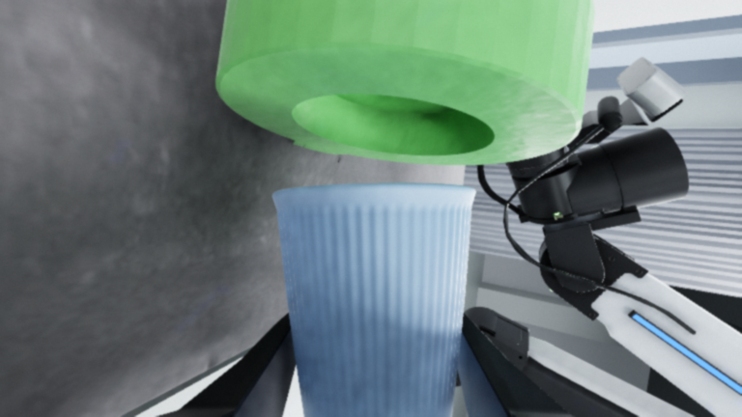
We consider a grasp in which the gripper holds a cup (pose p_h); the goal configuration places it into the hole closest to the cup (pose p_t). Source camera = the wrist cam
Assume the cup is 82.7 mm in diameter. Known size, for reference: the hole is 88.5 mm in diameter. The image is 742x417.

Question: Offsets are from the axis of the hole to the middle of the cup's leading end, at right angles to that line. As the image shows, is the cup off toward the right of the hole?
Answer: No
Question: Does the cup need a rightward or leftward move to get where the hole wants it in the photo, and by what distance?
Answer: Rightward, 4 mm
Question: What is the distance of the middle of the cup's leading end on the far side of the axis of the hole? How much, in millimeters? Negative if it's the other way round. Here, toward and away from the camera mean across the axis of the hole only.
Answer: -9
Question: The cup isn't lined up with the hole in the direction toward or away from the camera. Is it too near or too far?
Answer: Too near
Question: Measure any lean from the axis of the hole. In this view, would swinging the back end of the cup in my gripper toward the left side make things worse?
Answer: No
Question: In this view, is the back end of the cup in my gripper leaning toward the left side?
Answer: No
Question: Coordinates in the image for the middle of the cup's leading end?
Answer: [373, 192]
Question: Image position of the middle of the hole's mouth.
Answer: [391, 133]
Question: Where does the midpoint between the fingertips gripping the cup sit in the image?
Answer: [375, 315]
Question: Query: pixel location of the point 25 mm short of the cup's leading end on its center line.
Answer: [374, 251]
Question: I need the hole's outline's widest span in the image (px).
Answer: 203
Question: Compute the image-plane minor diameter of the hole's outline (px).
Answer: 57
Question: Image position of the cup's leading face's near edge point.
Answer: [372, 182]
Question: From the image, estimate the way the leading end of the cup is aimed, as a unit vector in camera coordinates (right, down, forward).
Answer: [-0.02, -1.00, 0.03]
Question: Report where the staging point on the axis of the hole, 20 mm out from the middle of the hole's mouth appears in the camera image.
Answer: [385, 176]
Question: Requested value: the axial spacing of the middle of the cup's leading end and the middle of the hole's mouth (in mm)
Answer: 29
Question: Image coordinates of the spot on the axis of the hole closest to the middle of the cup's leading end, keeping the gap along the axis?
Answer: [382, 195]
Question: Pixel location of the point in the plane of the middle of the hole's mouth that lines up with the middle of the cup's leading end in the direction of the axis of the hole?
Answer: [382, 126]
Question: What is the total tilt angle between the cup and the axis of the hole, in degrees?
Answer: 8.6
